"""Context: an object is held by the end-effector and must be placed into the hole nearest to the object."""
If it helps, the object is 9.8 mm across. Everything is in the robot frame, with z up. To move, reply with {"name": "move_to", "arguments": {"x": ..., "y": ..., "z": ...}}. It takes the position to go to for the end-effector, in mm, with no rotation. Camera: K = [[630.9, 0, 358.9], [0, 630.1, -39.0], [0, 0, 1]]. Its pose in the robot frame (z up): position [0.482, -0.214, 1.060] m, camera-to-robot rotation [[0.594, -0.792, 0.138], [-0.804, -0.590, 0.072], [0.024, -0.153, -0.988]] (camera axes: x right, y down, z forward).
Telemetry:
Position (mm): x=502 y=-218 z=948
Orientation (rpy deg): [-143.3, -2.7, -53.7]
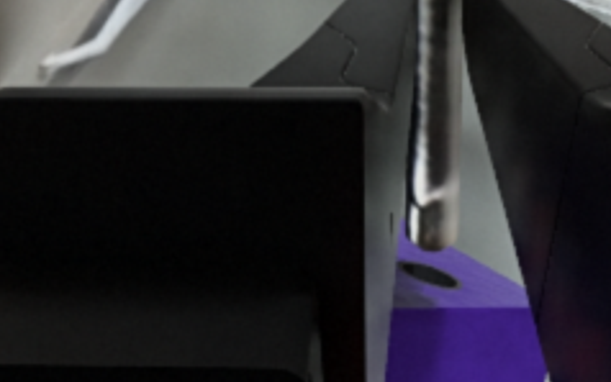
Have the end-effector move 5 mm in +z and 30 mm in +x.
{"name": "move_to", "arguments": {"x": 532, "y": -218, "z": 953}}
